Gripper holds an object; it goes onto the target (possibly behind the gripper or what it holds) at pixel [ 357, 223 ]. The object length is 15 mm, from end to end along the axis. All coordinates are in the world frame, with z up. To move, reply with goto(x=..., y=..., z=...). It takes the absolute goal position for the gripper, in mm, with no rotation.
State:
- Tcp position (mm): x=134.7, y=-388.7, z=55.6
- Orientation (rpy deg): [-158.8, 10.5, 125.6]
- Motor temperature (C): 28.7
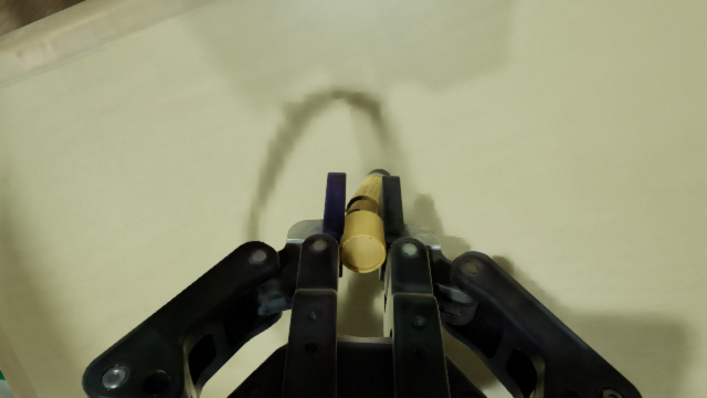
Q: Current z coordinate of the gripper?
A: 55.6
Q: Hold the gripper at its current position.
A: goto(x=134.7, y=-388.7, z=55.6)
